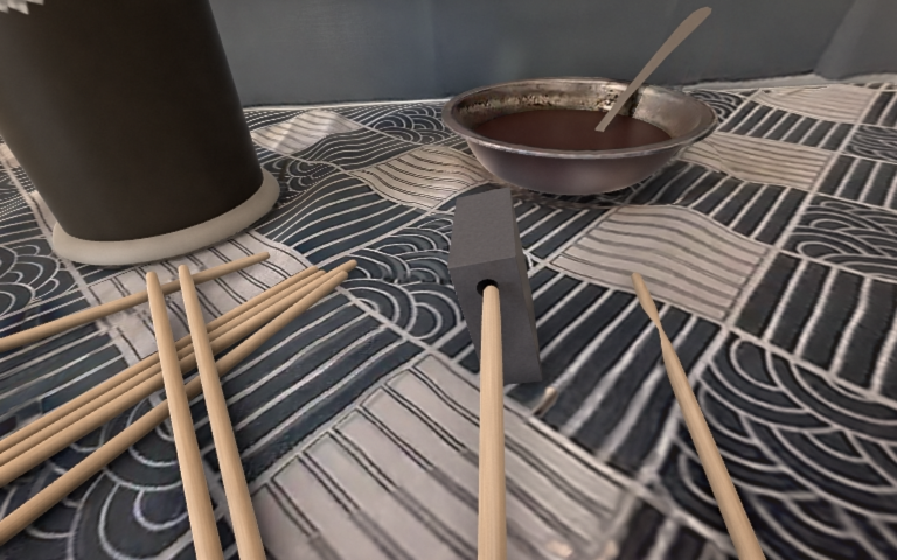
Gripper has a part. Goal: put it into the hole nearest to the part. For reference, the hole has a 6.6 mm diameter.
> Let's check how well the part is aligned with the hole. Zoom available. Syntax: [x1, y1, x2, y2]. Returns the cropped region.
[410, 240, 530, 360]
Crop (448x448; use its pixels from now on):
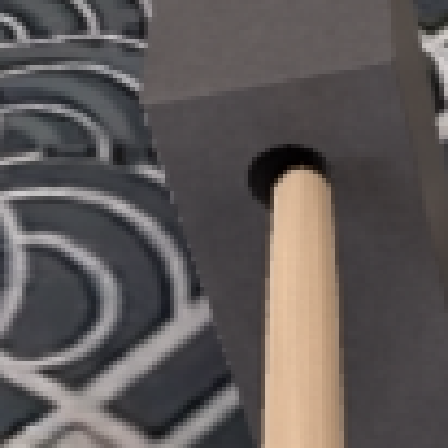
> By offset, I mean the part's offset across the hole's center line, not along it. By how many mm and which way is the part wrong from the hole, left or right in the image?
0.9 mm right
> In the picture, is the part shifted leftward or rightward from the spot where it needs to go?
It's shifted rightward.
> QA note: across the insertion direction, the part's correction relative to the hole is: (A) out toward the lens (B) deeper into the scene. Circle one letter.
B
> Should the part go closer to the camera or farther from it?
Farther
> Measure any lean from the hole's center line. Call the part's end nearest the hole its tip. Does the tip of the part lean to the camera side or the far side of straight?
It leans to the camera side, by 11.7°.
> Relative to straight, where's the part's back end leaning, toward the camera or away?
It's leaning away from the camera.
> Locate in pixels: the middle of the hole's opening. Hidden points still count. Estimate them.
(290, 178)
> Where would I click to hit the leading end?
(302, 181)
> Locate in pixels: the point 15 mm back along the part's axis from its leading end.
(302, 355)
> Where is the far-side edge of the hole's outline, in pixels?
(290, 213)
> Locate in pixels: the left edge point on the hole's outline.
(245, 178)
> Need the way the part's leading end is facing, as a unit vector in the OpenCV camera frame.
[0.06, -0.75, 0.65]
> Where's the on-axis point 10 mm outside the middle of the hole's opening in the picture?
(289, 268)
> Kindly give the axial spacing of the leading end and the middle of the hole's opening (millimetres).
2.9 mm
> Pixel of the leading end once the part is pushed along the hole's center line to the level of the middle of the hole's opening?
(302, 157)
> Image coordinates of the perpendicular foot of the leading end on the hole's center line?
(290, 203)
